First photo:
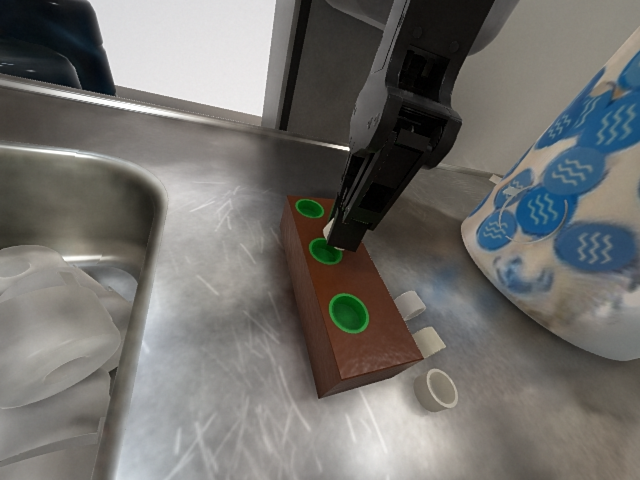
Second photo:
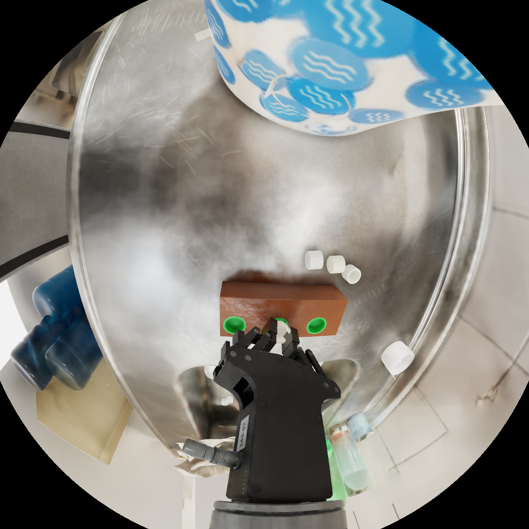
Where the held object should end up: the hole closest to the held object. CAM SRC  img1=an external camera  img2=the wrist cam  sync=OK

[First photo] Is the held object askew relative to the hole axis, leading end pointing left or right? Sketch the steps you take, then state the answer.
Leading end at [333, 239]
10 mm back along its center line: [344, 228]
If it were straight, that would be at [339, 228]
The difference has a component of 4.9 px right
At about 1.66 px/mm, that's 4.9 / 1.66 = 3.0 mm
Its rear end leans asin(3.0 / 10) = 17° that way, so its leading end points left
Answer: Left
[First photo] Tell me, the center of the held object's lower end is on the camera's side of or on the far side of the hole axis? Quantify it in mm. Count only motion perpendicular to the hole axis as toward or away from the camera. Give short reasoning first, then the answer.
The first photo: leading end at [333, 239], hole at [325, 250]
The second photo: leading end at [278, 329], hole at [277, 326]
Let g be the gap along the axis, d the offset away from the first photo's camera, and s the offset to the right in the first photo
s ≈ 1.6 mm
In the first photo it looks 8.3 mm out along the axis: 0.73 g + 0.69 d - 0.01 s = 8.3
In the second photo it looks 3.1 mm out along the axis: 0.64 g - 0.63 d - 0.43 s = 3.1
Solving: g = 8.7 mm, d = 2.8 mm
Answer: 2.8 mm to the far side
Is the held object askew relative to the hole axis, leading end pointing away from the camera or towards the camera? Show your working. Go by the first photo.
Leading end at [333, 239]
10 mm back along its center line: [344, 228]
If it were straight, that would be at [339, 228]
The difference has a component of 2.4 px away from the camera
At about 0.99 px/mm, that's 2.4 / 0.99 = 2.4 mm
Its rear end leans asin(2.4 / 10) = 14° that way, so its leading end points towards the camera
Answer: Towards
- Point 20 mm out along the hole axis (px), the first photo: [336, 228]
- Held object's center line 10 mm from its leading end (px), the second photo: [280, 332]
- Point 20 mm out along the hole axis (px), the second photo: [281, 339]
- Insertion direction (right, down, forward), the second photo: [-0.11, -0.35, 0.93]
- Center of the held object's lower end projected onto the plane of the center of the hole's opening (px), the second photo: [276, 324]
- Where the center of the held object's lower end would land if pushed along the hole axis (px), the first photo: [329, 248]
